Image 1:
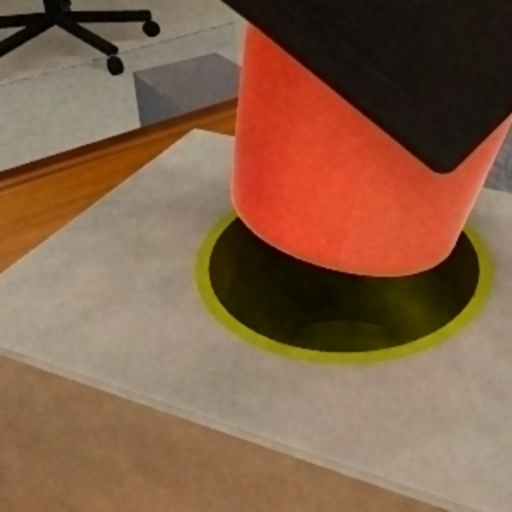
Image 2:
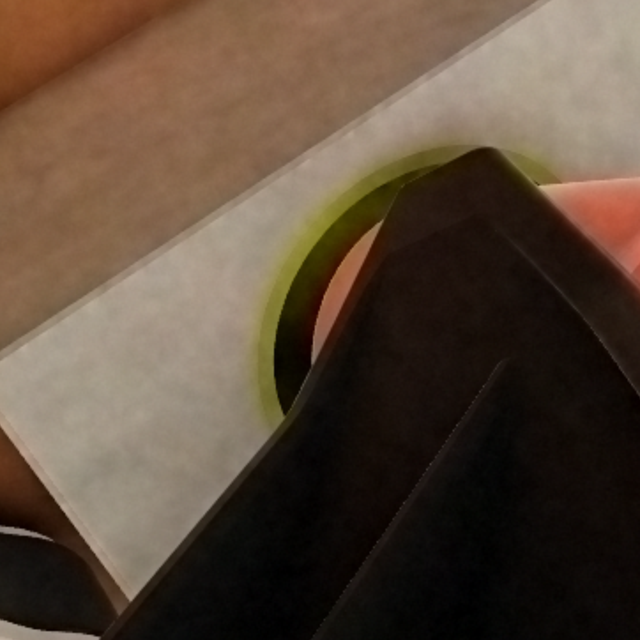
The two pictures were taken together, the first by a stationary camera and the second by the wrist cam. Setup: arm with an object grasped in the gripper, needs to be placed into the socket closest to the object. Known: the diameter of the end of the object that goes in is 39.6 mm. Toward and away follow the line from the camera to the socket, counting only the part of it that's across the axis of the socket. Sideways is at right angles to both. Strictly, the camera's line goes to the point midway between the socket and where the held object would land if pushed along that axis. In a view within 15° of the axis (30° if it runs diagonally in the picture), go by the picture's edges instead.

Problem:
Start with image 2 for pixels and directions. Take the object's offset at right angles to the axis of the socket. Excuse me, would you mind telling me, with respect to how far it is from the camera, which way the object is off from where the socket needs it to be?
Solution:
Too near the camera
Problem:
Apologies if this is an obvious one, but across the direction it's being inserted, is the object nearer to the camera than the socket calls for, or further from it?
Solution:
nearer
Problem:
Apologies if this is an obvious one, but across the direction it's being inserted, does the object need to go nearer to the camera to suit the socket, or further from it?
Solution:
further
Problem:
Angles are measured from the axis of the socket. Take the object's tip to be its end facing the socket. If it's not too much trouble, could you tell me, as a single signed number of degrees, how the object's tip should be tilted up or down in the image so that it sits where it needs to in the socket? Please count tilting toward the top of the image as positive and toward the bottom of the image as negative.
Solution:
+12°
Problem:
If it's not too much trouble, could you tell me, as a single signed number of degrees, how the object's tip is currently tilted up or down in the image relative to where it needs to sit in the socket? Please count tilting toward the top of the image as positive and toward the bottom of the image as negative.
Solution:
-12°
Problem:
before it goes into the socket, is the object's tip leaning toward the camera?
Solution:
no
